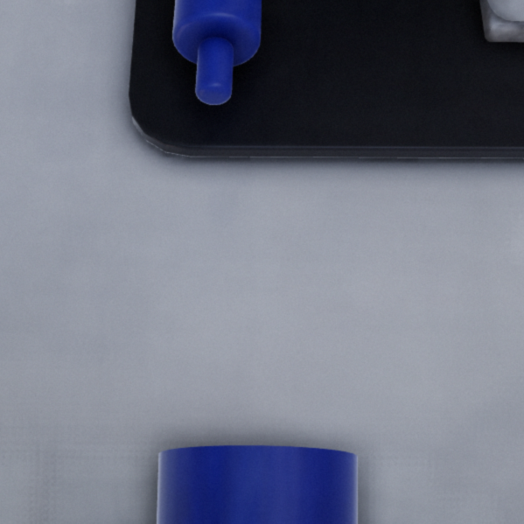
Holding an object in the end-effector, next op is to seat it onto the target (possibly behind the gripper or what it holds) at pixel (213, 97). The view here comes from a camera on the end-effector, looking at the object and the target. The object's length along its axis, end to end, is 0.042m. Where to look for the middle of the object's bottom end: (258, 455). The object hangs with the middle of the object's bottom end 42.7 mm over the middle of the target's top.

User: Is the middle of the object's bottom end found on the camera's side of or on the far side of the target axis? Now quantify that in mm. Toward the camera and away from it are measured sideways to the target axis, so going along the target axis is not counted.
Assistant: 3 mm to the camera's side

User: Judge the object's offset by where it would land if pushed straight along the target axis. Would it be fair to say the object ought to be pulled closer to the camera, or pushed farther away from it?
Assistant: pushed

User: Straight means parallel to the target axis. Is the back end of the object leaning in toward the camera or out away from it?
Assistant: away

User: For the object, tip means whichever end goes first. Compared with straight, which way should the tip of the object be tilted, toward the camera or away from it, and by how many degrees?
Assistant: Away from the camera, 7°
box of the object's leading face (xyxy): [159, 445, 357, 464]
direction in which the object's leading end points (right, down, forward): [0.01, -0.93, 0.37]
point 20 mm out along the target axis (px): (208, 249)
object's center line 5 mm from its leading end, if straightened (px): (258, 510)
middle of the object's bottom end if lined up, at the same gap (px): (200, 461)
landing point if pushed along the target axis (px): (260, 87)
